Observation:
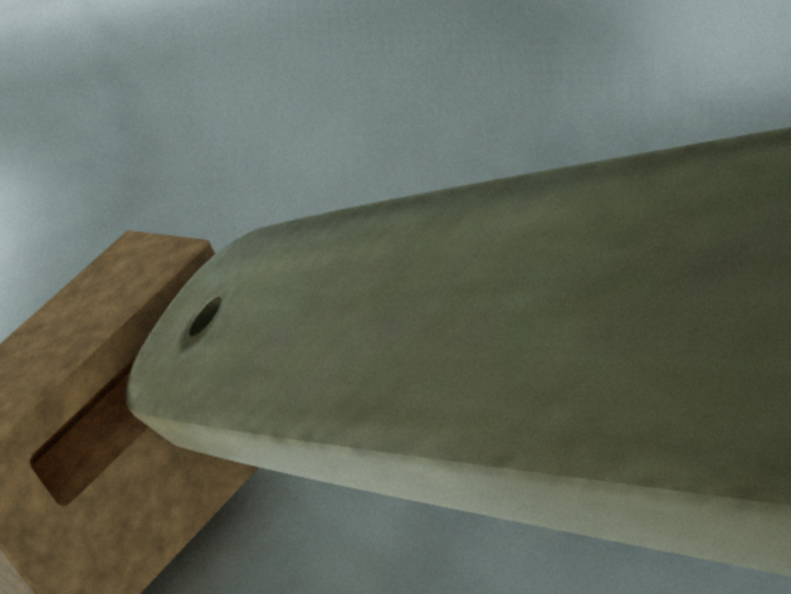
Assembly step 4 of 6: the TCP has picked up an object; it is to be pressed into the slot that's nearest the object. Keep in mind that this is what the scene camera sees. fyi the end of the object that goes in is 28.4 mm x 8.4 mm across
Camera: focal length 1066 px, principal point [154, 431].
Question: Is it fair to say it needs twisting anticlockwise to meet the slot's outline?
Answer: No
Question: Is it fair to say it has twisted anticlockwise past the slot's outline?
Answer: Yes
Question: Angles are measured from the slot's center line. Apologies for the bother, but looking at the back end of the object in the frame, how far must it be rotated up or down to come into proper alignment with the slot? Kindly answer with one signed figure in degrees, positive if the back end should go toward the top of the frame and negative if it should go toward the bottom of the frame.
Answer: -3°
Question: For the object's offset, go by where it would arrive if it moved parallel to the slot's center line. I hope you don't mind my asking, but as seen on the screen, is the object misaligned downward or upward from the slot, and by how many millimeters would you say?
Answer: Upward, 12.6 mm
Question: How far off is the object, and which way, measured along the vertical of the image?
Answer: 12.6 mm toward the top
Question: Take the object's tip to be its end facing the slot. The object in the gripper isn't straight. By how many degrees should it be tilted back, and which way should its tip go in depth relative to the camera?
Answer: 20°, tip toward the camera
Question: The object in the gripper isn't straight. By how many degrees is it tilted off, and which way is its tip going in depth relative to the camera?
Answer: 20°, tip away from the camera
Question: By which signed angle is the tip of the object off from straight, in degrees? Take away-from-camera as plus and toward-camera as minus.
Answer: +20°
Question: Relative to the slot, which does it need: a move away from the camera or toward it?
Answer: toward
